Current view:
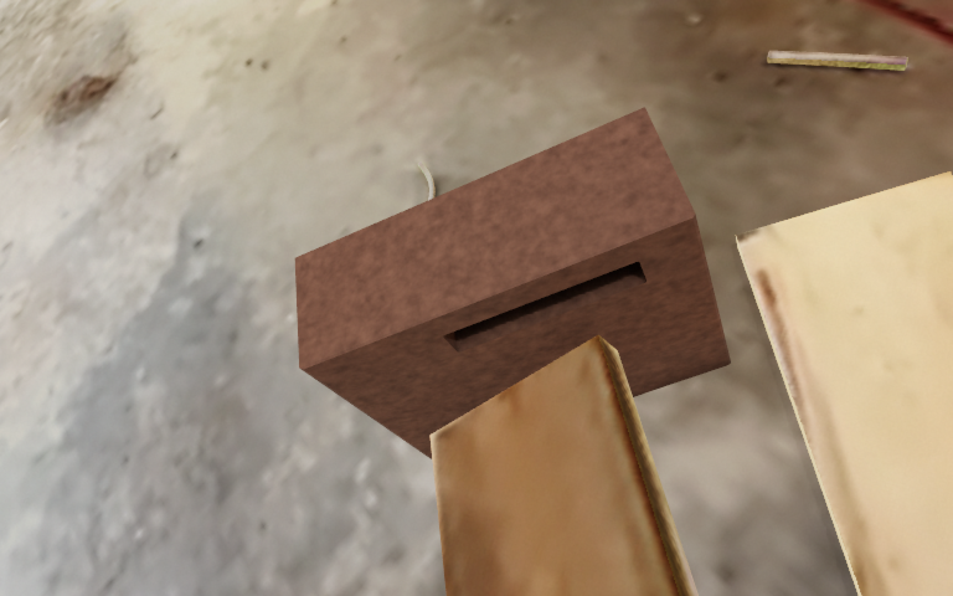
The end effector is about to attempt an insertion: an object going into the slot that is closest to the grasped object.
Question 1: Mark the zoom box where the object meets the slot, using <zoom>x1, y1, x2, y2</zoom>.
<zoom>190, 26, 760, 596</zoom>
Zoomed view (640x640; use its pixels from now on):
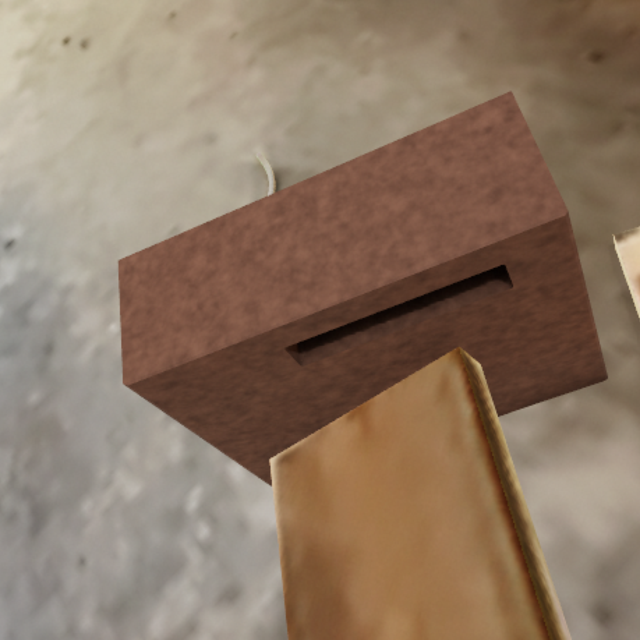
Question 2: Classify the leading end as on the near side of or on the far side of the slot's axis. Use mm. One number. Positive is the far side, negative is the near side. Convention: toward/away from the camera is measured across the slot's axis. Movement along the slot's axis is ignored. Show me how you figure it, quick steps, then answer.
Leading end at (369, 412), slot at (397, 318)
Gap along the axis ≈ 17.5 mm
Pushed straight in, it lands at (351, 334)
Its miss has a component of 4.4 px to the far side
Scale that way ≈ 2.7 px/mm
Offset = 4.4 / 2.7 = 1.6 mm
So: 1.6
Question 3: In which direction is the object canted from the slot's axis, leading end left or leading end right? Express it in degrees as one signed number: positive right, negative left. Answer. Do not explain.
1
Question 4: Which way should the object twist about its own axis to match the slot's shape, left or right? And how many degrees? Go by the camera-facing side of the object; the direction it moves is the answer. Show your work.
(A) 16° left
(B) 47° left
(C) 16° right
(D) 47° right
Across its leading end, its midline runs from (281, 466) to (468, 351)
Matched to the slot, that would run from (263, 451) to (483, 369)
So it's rolled about 16° left
So: C
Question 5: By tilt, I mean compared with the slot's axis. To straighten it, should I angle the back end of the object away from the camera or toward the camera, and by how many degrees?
Away from the camera, 11 degrees
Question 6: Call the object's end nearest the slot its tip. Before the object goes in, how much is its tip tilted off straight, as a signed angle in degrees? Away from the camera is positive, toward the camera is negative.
+11°
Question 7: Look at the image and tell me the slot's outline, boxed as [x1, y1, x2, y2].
[283, 263, 514, 366]
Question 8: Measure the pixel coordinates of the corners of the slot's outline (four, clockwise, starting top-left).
(283, 348), (504, 263), (514, 287), (301, 366)
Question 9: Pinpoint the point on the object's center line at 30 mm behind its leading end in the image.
(400, 559)
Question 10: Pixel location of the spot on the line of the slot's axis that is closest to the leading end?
(419, 395)
